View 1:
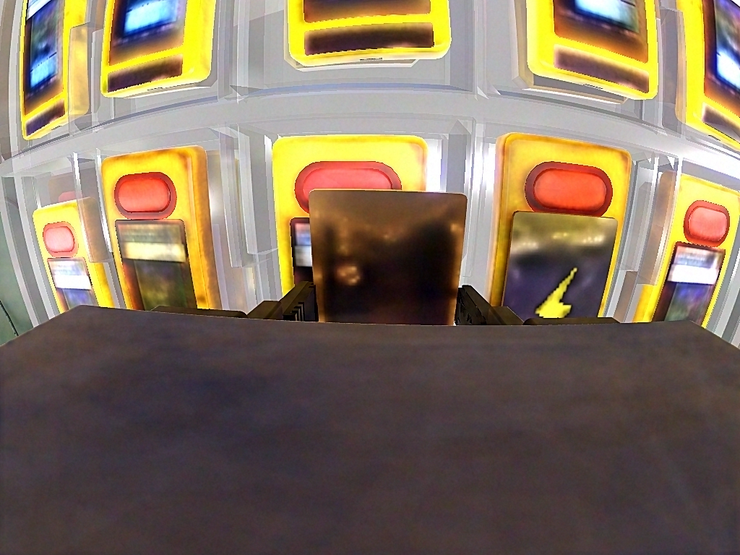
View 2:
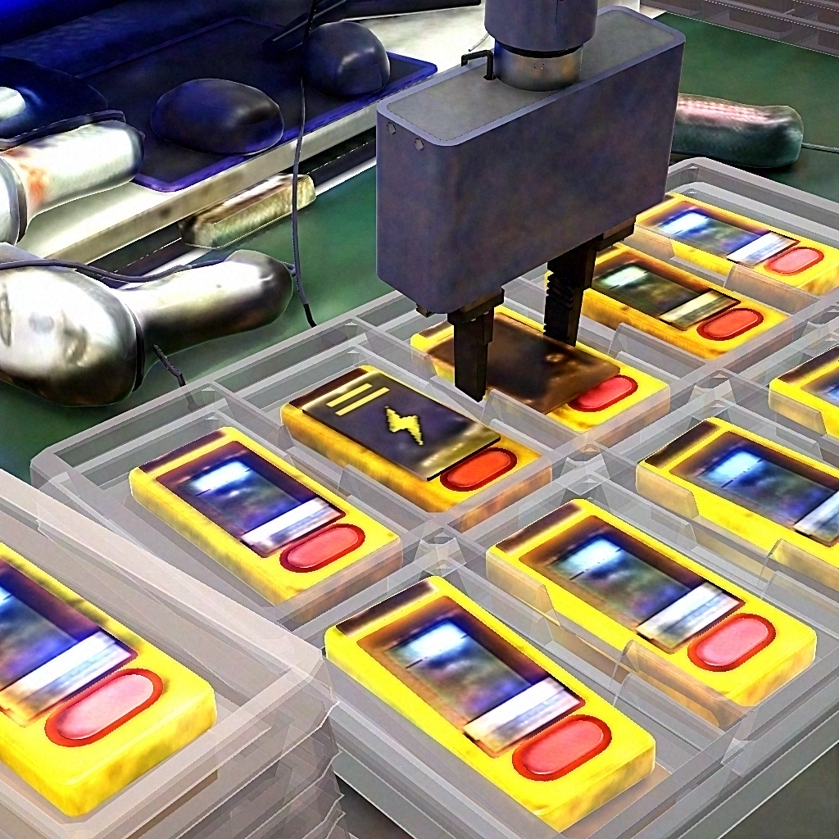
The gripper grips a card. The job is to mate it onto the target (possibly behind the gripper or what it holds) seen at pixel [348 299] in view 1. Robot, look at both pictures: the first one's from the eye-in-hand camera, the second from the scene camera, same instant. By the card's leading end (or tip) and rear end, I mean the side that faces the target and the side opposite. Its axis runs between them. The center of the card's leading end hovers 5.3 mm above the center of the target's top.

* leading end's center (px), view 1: (385, 302)
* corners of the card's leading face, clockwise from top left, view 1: (309, 189), (466, 193), (442, 387), (323, 382)
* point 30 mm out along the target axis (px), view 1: (335, 340)
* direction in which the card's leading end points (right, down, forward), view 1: [0.07, -0.42, 0.91]
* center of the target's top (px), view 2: (536, 359)
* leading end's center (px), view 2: (517, 363)
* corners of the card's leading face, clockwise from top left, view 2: (416, 355), (496, 315), (622, 371), (541, 417)
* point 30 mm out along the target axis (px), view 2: (535, 306)
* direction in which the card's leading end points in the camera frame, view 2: [0.07, 0.85, 0.53]
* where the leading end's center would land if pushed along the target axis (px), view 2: (517, 372)
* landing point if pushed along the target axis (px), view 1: (385, 296)
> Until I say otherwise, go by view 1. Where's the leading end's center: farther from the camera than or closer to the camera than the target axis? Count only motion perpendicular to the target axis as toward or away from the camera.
closer
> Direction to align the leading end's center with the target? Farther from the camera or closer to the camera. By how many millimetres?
5.3 mm farther
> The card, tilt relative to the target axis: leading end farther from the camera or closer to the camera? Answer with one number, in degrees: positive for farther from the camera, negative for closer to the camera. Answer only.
-1
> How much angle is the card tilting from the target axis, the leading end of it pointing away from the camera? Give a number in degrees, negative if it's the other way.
-1
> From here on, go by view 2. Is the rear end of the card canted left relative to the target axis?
yes
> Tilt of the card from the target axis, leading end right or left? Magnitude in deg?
2° right
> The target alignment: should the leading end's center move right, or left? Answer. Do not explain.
right
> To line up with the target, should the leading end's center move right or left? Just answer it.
right
